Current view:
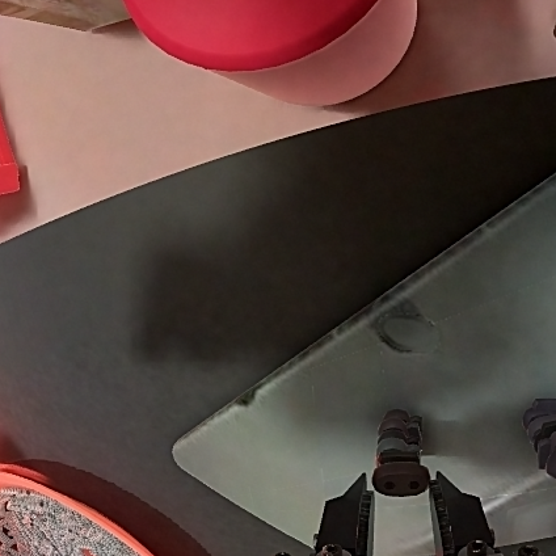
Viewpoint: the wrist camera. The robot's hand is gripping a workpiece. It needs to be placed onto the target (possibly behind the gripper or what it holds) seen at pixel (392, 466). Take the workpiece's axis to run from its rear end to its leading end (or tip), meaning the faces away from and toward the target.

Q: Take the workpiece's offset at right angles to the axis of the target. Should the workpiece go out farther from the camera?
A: Yes
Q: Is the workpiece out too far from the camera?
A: No
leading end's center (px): (400, 473)
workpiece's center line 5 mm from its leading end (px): (401, 481)
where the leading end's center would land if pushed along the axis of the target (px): (400, 458)
